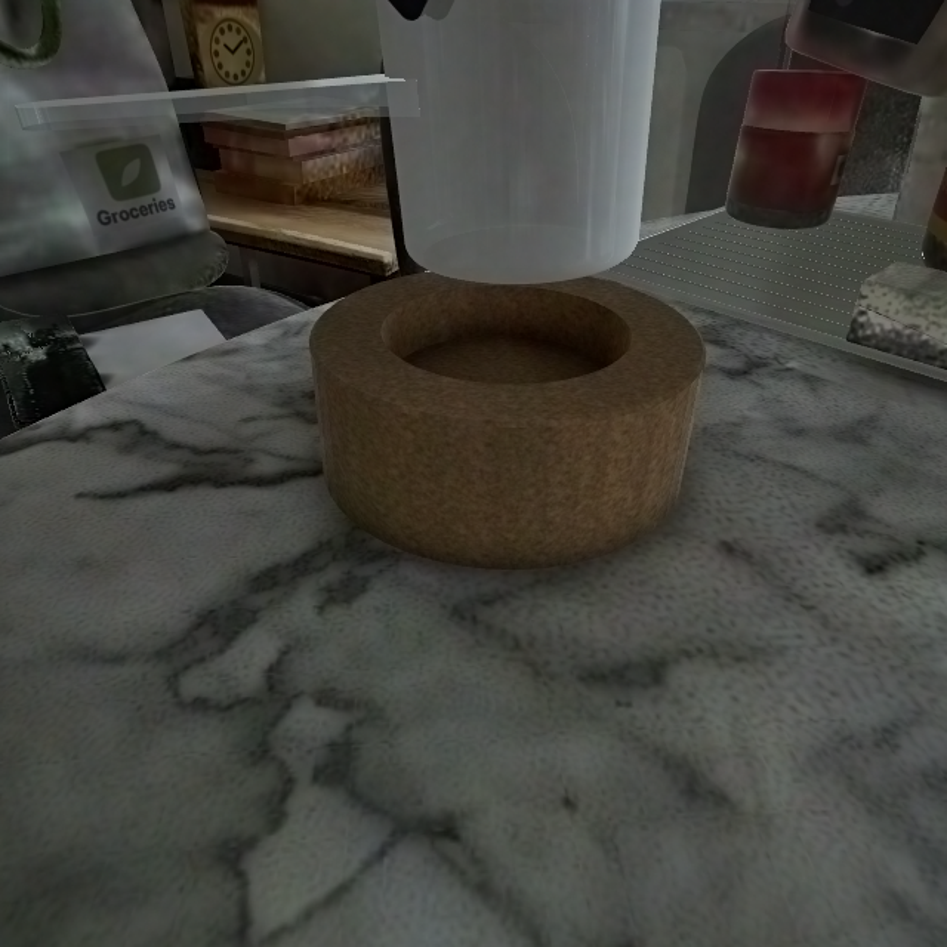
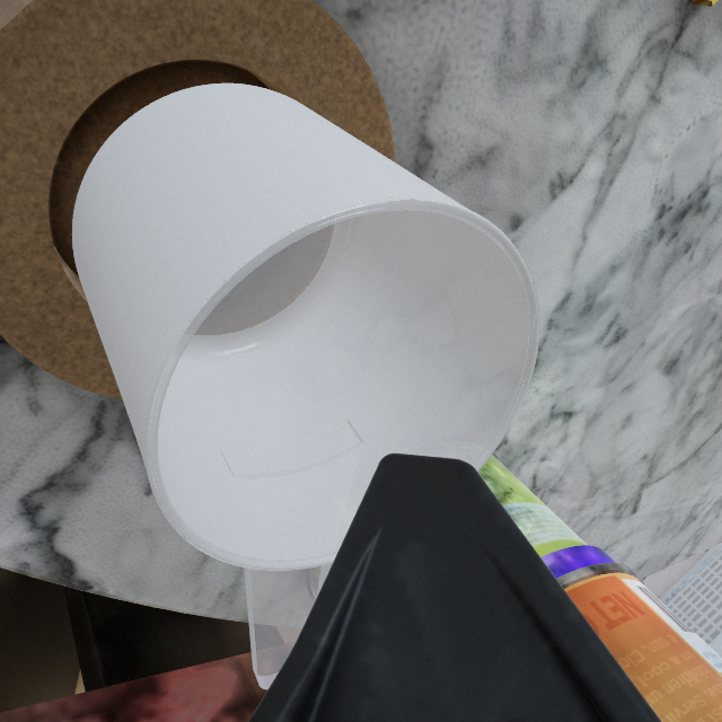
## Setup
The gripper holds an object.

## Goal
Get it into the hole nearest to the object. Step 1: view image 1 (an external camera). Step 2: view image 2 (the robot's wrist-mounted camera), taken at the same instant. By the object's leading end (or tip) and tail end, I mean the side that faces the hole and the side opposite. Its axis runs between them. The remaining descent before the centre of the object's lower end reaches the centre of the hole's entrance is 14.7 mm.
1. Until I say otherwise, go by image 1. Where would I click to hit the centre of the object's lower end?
(521, 251)

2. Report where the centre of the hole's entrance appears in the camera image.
(506, 328)

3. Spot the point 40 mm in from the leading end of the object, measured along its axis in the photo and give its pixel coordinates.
(520, 10)

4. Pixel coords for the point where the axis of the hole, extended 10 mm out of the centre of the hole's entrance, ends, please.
(508, 279)

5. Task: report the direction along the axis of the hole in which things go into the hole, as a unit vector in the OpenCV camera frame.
[-0.02, 0.84, 0.55]

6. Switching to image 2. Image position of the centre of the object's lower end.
(224, 230)

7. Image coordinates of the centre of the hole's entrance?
(206, 215)

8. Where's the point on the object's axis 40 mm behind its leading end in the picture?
(333, 371)

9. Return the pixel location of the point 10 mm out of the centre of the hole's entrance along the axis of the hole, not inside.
(225, 236)

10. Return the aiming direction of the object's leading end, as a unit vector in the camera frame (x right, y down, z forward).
[-0.45, -0.54, 0.71]

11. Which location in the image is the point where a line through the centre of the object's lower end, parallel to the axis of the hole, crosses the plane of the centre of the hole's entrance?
(195, 199)

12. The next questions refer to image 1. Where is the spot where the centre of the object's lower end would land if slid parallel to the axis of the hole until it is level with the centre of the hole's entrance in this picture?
(517, 323)

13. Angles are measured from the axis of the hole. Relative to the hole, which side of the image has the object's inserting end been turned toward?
Right

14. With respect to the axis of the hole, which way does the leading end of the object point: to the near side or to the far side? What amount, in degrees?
Near side, 0.7°

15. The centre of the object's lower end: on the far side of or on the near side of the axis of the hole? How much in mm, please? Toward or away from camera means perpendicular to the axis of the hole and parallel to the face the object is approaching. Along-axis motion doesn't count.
Far side, 3 mm

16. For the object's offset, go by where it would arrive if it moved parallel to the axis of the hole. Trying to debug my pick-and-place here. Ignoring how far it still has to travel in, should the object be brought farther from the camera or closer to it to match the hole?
Closer

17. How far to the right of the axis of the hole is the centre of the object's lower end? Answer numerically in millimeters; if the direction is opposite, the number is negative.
2

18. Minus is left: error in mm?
2 mm
